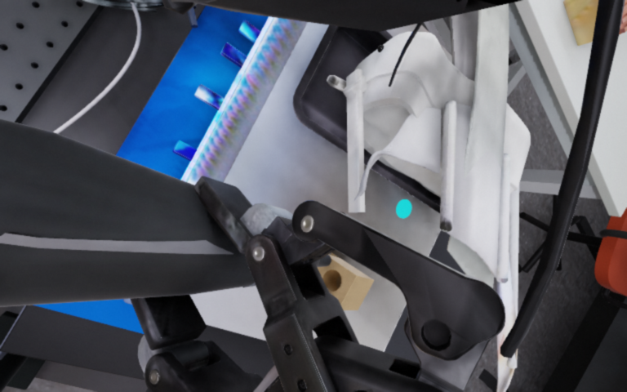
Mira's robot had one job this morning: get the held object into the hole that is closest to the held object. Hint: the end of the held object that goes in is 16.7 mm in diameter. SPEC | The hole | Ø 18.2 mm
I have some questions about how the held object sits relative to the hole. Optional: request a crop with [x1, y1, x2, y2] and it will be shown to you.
[290, 200, 390, 300]
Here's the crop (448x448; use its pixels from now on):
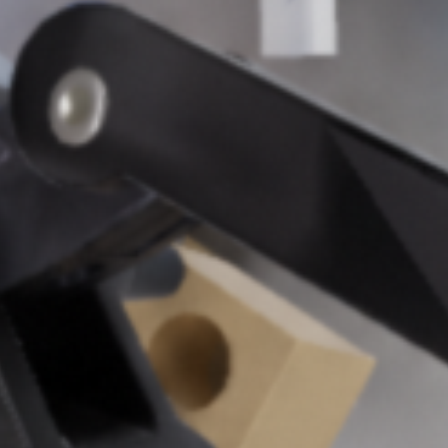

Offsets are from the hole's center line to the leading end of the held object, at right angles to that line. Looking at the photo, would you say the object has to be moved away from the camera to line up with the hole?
No
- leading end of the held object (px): (160, 270)
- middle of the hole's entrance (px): (187, 361)
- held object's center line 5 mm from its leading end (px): (148, 269)
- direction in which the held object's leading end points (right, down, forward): [0.47, 0.25, 0.85]
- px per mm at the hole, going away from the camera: 4.7
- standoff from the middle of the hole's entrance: 16 mm
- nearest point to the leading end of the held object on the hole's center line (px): (148, 354)
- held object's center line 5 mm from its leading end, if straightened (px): (147, 266)
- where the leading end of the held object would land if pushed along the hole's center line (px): (198, 282)
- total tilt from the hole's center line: 5 degrees
